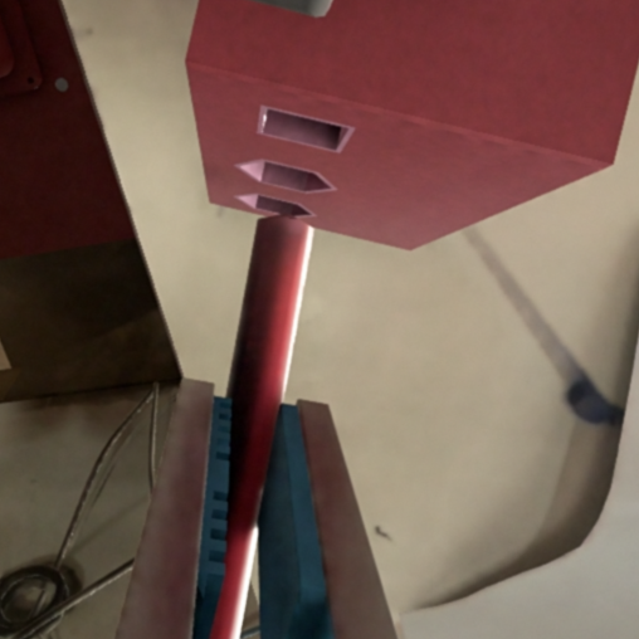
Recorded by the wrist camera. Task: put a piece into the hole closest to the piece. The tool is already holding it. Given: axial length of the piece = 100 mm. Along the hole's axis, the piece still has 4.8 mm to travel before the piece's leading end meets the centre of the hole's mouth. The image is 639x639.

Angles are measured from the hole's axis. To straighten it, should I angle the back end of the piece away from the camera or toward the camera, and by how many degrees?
Away from the camera, 2.7 degrees
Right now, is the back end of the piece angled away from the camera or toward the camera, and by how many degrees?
Toward the camera, 2.7 degrees
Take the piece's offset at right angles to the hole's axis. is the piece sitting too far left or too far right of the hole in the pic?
too far right
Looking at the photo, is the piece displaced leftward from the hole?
No
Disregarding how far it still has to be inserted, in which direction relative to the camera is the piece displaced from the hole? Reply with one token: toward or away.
away
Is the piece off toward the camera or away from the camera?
away from the camera
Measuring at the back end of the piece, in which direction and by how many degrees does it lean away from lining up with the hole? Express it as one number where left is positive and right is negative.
-3.2°
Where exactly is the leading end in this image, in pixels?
[287, 212]
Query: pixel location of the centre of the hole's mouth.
[285, 177]
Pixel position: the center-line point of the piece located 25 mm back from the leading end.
[263, 348]
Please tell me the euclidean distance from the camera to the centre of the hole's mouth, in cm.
12.0 cm
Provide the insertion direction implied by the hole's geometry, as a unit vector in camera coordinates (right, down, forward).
[0.23, -0.97, -0.03]
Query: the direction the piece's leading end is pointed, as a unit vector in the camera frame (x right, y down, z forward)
[0.18, -0.98, 0.02]
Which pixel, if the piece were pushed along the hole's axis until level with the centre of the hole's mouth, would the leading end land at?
[293, 187]
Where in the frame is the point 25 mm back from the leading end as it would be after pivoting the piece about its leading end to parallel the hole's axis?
[255, 347]
